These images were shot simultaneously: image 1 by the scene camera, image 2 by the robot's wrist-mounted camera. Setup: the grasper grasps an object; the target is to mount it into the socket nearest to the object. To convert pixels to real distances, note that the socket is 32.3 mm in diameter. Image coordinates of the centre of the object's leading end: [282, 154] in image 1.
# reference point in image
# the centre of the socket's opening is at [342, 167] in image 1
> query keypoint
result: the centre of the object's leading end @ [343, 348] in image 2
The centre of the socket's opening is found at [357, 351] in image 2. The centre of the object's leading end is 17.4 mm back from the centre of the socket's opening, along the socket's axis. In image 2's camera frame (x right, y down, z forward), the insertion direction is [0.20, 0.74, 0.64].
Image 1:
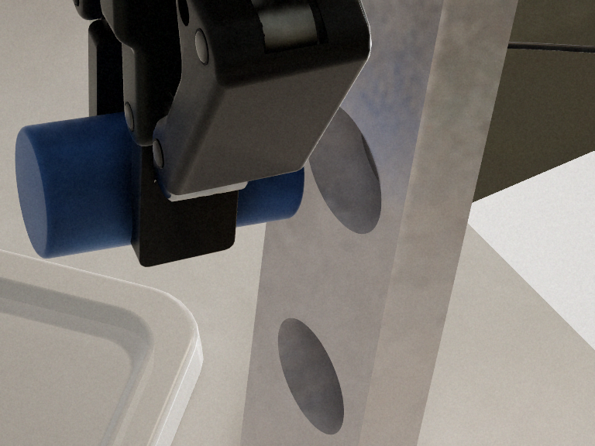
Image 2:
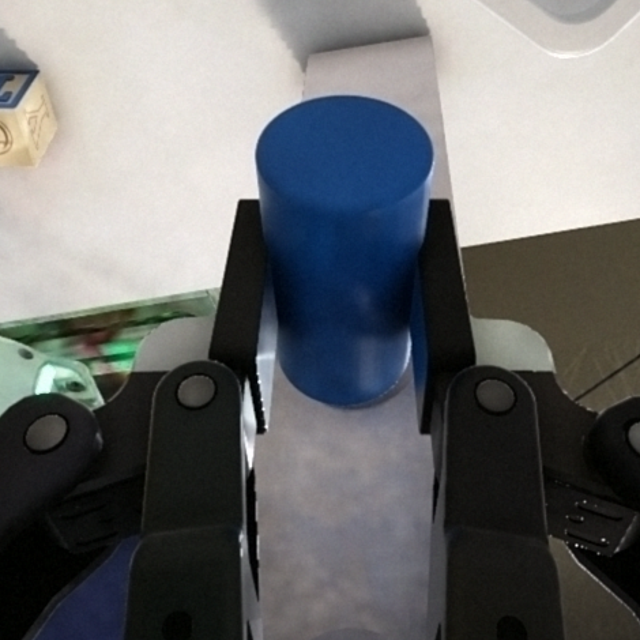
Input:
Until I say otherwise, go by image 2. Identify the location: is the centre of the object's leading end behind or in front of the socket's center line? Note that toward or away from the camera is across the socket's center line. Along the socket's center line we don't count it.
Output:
In front

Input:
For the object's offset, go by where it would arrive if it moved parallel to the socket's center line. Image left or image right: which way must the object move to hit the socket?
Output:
Image right

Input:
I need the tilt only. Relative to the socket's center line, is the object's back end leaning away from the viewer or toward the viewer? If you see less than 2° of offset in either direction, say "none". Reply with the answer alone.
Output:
Toward
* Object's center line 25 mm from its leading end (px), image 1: [175, 170]
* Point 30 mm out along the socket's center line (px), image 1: [230, 209]
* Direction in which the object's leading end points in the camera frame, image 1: [0.93, -0.16, 0.33]
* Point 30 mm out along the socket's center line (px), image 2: [333, 269]
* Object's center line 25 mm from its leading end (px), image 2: [343, 274]
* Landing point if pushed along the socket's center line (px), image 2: [357, 392]
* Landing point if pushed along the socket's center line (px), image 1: [347, 130]

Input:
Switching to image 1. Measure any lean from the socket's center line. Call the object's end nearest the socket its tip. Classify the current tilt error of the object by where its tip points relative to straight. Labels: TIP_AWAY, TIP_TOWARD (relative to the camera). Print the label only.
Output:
TIP_TOWARD

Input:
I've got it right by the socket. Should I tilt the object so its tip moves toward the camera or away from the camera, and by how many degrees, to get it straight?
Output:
Tip away from the camera, 5°

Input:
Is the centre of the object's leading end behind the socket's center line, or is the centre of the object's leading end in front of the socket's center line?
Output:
In front

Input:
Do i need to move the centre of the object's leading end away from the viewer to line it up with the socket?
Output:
Yes
